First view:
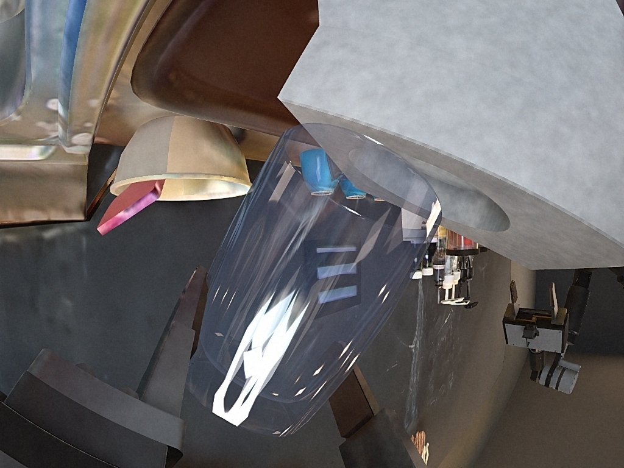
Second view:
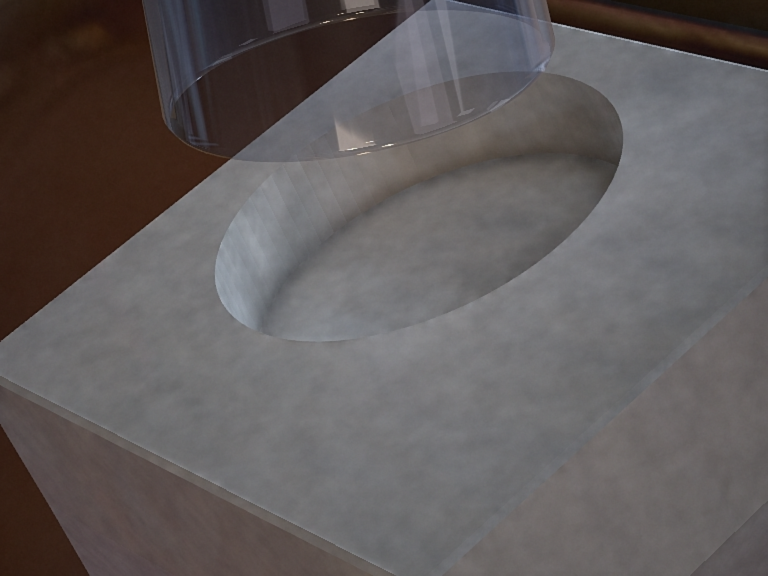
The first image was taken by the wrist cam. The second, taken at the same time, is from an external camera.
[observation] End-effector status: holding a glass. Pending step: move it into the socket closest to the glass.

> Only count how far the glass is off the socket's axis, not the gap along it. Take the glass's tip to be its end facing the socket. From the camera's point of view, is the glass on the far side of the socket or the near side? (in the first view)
The near side

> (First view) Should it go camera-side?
No.

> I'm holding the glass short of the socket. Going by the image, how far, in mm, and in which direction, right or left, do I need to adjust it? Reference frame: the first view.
30 mm, right

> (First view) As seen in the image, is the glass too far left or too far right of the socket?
Too far left

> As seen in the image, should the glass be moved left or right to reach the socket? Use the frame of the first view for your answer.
Right

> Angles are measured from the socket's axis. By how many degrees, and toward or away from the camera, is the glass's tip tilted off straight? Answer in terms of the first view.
14 degrees, away from the camera.

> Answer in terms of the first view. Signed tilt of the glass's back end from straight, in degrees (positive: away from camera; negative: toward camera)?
-14°
